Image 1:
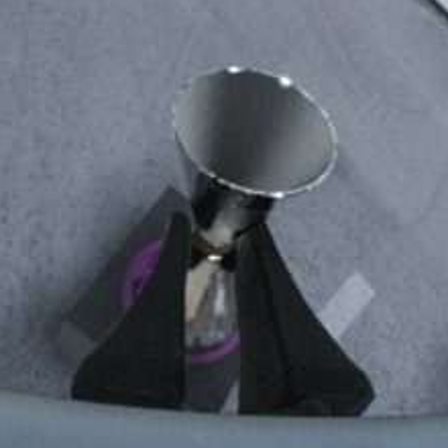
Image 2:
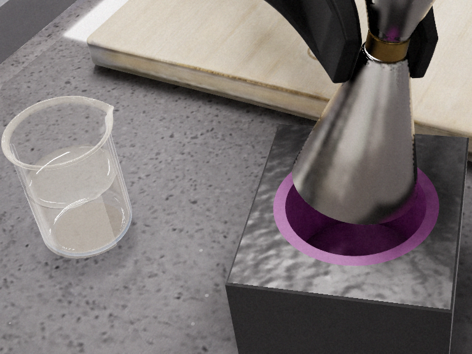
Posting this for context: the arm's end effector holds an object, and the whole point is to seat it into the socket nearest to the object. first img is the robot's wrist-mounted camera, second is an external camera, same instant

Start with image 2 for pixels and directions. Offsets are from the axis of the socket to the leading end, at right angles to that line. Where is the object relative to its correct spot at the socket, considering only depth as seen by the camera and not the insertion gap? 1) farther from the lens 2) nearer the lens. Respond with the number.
1
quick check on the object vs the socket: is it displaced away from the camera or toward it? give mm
away from the camera, 5.8 mm
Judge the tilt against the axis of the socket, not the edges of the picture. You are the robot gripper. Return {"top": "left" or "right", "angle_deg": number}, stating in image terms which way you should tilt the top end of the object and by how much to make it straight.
{"top": "left", "angle_deg": 11}
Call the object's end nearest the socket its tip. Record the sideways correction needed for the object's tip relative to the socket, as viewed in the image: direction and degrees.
Right, 11°
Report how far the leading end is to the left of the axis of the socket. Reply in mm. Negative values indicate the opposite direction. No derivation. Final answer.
-0.3
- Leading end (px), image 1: [189, 303]
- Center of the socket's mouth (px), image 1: [188, 297]
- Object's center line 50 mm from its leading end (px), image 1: [209, 249]
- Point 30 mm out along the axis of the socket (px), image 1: [213, 274]
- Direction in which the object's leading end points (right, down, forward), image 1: [-0.20, 0.52, 0.83]
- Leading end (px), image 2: [354, 178]
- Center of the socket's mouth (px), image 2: [354, 203]
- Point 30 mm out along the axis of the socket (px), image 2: [352, 142]
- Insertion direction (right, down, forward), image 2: [0.12, 0.73, 0.68]
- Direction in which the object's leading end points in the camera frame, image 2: [-0.08, 0.72, 0.69]
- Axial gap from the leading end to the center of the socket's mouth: 7.1 mm
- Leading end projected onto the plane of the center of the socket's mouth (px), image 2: [355, 192]
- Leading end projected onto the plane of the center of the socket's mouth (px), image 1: [184, 308]
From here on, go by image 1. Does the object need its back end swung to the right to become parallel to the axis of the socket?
Yes
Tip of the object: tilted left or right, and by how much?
Right by 11°
